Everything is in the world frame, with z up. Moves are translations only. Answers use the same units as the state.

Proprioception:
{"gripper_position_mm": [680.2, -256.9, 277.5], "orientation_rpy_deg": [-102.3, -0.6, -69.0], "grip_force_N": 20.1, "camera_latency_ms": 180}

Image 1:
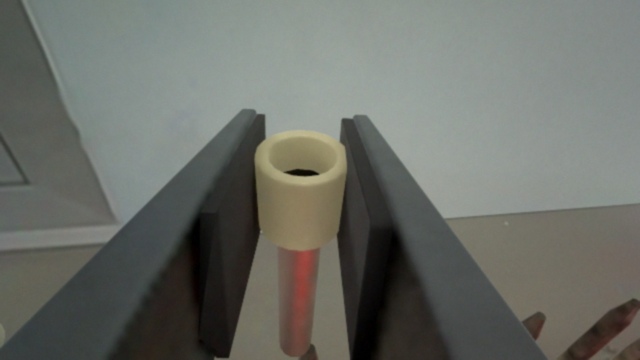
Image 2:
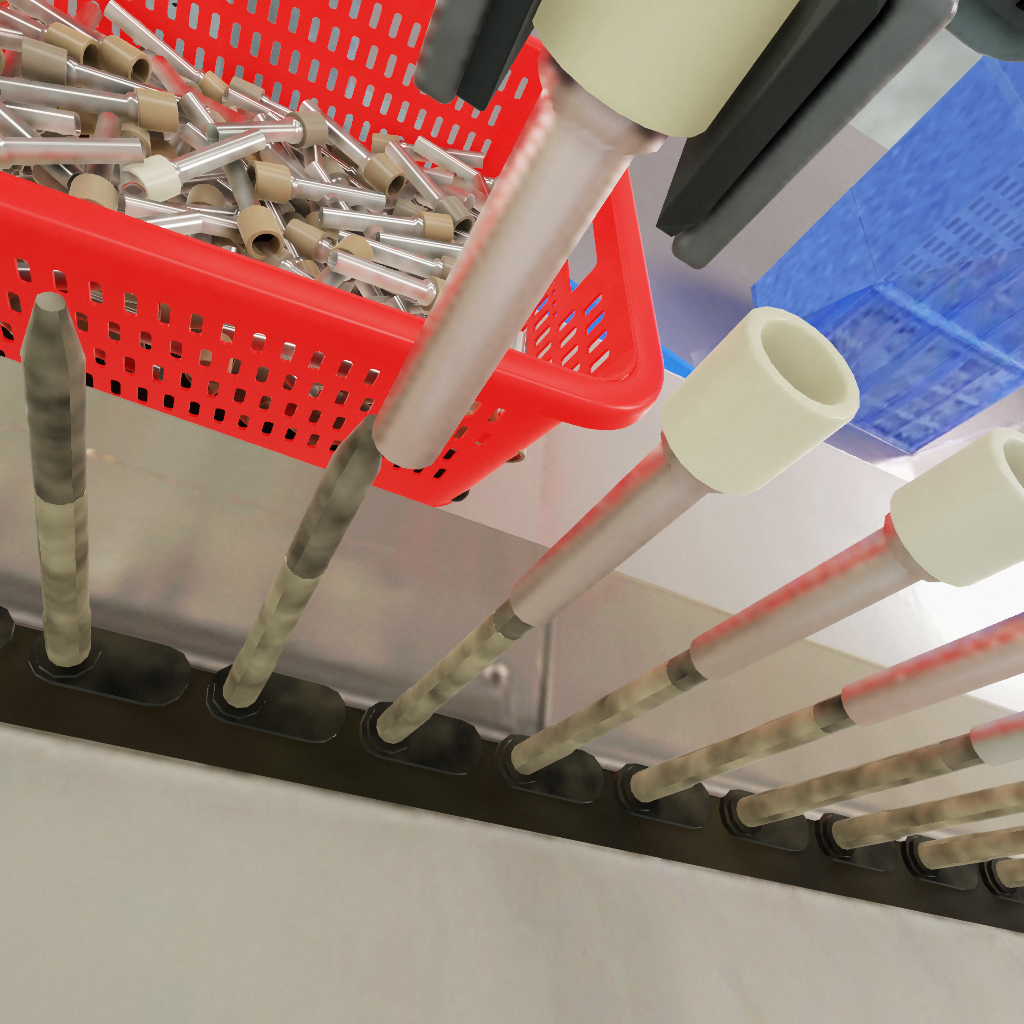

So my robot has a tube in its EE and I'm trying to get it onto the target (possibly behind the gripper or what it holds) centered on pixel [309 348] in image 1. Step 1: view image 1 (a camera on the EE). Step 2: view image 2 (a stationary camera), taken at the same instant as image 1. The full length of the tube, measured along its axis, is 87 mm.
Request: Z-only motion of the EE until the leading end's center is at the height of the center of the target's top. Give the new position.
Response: [680.2, -256.9, 275.5]
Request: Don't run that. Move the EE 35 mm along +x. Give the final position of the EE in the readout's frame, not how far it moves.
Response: [715.2, -256.9, 277.5]
